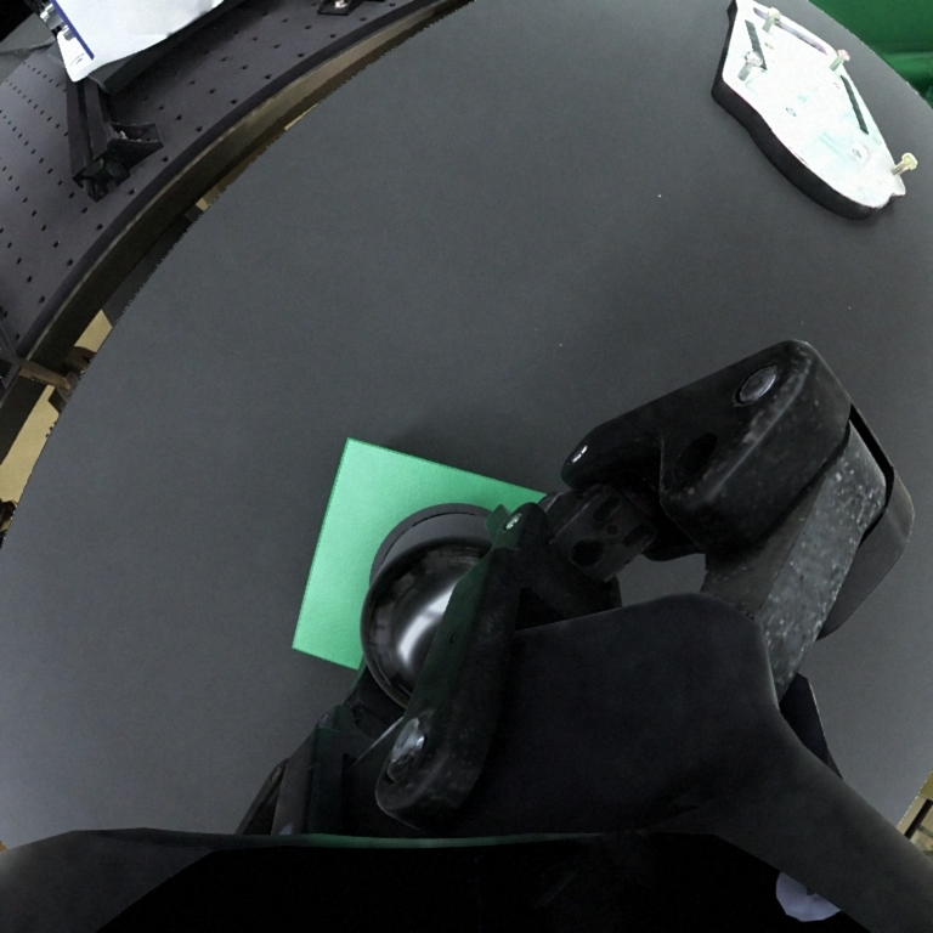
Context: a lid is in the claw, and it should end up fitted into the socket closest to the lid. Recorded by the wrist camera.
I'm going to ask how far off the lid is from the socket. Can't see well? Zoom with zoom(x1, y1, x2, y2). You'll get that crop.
zoom(310, 440, 610, 740)
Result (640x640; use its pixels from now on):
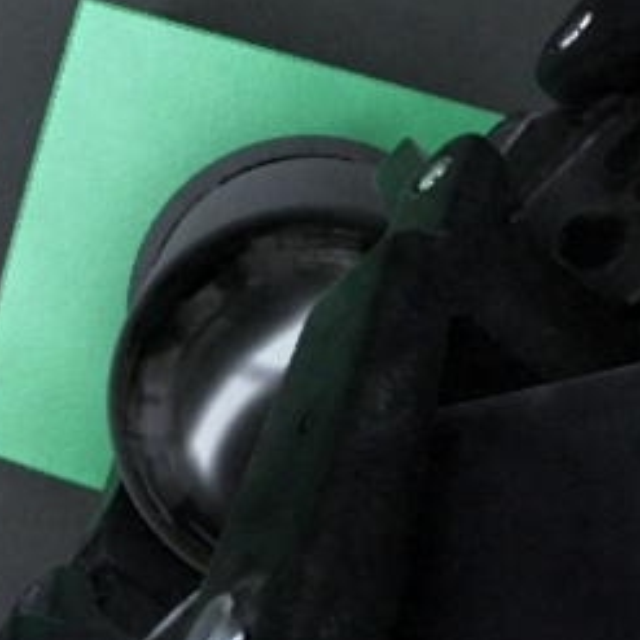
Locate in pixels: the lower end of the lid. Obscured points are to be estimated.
(316, 323)
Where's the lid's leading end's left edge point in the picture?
(148, 321)
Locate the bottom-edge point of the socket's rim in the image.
(310, 475)
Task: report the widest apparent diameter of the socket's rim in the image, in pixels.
329 px
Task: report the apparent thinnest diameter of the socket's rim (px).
319 px
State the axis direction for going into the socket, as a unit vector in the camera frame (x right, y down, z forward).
[-0.04, 0.09, 0.99]
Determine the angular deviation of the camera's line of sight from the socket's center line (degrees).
10 deg
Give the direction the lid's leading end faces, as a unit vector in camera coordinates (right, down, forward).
[-0.02, -0.05, 1.00]
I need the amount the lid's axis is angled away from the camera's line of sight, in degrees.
18 deg
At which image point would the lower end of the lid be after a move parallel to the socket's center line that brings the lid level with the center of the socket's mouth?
(315, 318)
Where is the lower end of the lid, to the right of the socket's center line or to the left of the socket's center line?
right
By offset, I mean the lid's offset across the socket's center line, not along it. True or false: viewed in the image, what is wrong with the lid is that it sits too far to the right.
True
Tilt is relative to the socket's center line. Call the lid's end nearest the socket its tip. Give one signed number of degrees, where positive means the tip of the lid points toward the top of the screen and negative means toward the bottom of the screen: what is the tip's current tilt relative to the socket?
8
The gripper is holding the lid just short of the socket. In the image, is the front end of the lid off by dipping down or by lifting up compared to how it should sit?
up
